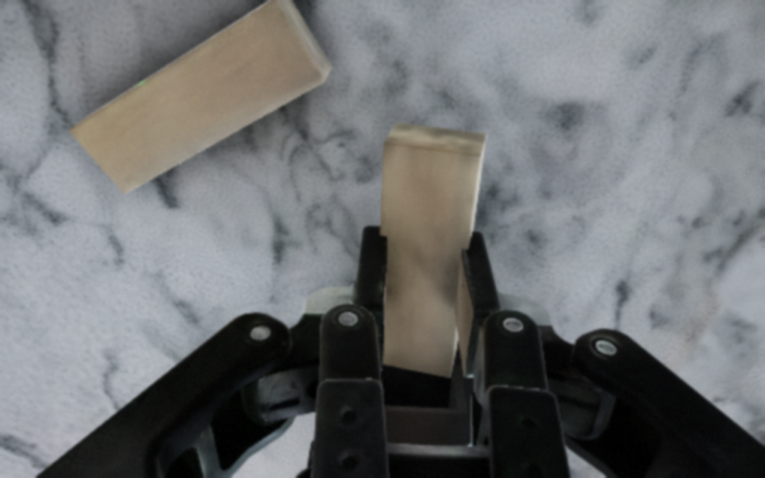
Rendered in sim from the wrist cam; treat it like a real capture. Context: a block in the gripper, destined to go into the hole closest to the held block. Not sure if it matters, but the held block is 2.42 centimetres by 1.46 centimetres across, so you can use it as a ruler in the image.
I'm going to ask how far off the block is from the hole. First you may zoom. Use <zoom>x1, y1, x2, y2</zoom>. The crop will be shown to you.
<zoom>220, 48, 650, 478</zoom>
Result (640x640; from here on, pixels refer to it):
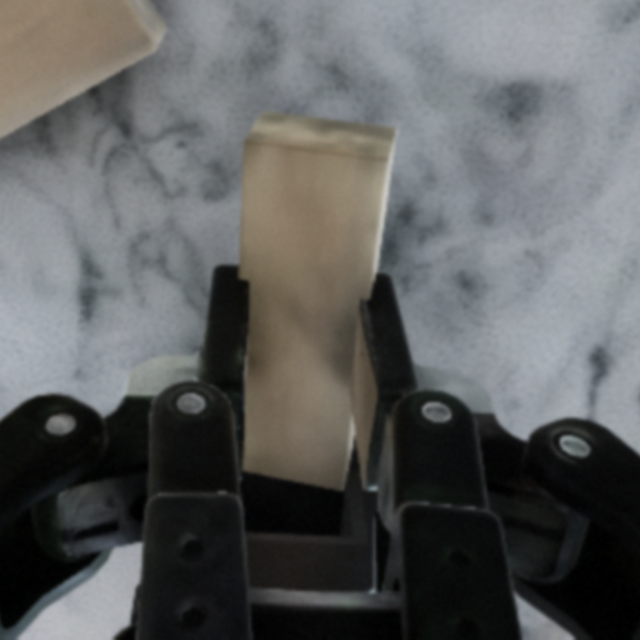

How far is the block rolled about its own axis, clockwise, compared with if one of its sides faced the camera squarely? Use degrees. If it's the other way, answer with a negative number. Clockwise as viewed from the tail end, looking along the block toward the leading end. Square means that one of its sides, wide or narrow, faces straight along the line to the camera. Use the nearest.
8

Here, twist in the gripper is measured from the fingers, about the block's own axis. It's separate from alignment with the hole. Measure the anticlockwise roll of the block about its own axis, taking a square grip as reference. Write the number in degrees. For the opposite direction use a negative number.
-13

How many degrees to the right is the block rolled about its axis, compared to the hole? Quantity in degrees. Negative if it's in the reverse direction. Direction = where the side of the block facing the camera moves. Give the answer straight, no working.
-12

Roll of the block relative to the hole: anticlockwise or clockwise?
clockwise

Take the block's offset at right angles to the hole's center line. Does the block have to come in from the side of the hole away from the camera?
Yes

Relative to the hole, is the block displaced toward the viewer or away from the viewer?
Away from the viewer
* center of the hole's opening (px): [286, 503]
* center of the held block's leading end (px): [293, 457]
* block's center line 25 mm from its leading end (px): [301, 365]
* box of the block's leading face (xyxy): [230, 424, 353, 492]
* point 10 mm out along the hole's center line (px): [289, 468]
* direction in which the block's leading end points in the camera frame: [-0.03, 0.84, 0.54]
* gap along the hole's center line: 2.9 mm
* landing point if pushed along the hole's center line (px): [292, 466]
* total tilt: 0°
